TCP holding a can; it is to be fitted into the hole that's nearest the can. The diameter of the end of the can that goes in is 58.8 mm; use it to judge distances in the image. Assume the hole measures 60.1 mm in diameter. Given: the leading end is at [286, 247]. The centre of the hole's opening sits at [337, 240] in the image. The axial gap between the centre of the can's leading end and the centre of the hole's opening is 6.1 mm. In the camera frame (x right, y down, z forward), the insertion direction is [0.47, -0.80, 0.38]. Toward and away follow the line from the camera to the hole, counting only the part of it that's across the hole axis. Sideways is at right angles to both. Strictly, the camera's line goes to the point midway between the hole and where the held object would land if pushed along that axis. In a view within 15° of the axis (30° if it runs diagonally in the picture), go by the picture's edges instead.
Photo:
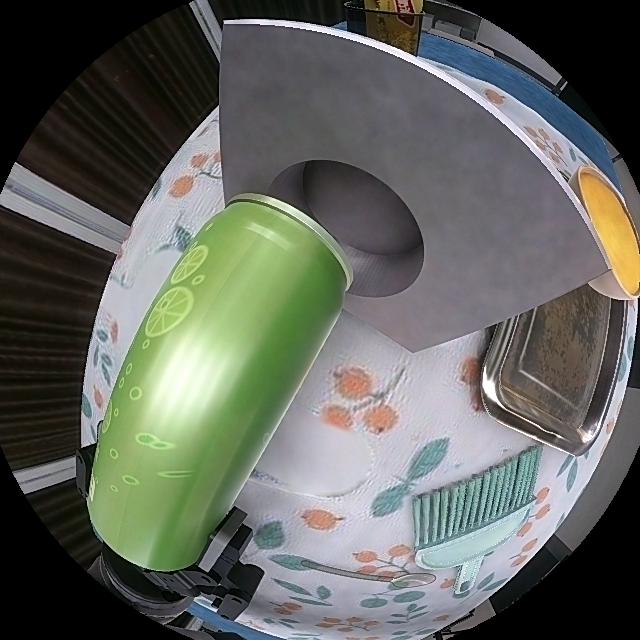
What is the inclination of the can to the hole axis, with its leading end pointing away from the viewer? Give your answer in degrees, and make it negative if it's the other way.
-10

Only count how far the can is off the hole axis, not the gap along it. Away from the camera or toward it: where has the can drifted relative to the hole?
Away from it

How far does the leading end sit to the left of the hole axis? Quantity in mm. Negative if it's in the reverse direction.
12.9

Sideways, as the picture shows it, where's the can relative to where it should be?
Too far left

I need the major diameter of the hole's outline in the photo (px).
173 px

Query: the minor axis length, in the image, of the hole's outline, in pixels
117 px

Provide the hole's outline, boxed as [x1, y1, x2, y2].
[265, 159, 424, 297]

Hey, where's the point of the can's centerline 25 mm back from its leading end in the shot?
[249, 303]

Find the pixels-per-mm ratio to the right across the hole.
2.9

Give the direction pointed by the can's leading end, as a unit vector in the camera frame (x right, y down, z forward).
[0.49, -0.85, 0.20]

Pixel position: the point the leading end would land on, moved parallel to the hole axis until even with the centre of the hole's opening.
[295, 237]

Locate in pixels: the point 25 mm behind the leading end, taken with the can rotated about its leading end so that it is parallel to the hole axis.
[246, 298]
